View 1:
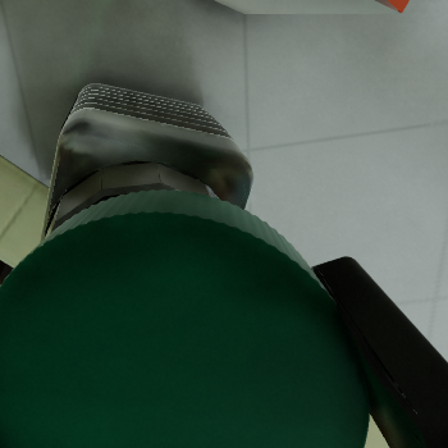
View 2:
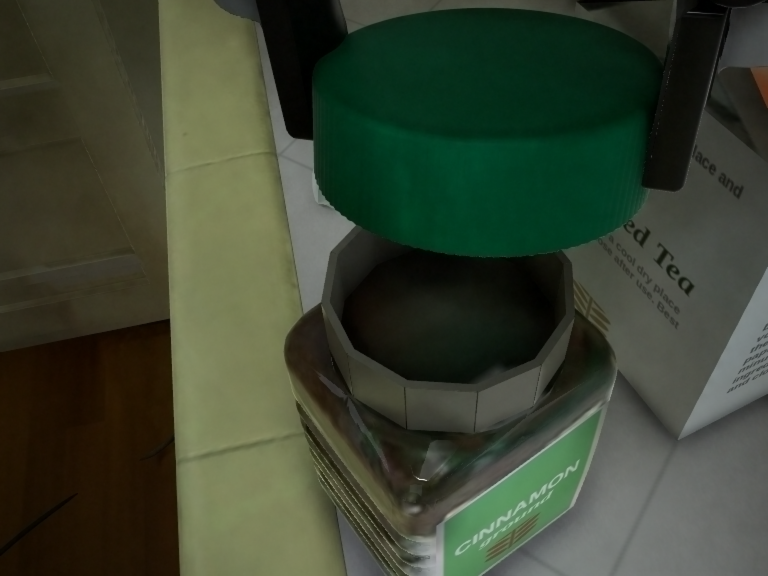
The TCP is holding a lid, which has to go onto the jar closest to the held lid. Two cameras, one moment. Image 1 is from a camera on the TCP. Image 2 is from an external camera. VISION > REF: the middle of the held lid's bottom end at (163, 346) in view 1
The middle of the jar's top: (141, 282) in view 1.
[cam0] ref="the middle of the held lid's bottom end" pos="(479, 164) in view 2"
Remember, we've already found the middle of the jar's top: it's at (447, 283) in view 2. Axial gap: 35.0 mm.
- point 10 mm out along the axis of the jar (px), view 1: (143, 302)
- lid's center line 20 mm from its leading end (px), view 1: (157, 403)
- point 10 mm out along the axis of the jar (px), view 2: (448, 255)
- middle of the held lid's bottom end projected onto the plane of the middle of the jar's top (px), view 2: (472, 272)
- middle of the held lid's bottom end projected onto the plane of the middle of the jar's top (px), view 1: (150, 263)
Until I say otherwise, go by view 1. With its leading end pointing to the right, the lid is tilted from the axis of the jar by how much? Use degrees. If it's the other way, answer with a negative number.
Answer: +7
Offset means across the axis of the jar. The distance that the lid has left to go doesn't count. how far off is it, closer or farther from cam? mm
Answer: closer, 5.8 mm
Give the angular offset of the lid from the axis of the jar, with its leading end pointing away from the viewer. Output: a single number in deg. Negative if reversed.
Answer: +14
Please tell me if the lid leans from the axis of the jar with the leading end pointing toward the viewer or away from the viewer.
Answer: away
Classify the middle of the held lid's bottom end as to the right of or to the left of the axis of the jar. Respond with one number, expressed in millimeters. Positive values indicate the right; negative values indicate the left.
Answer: +3.3
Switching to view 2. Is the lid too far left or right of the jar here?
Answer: right
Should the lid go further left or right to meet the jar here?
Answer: left
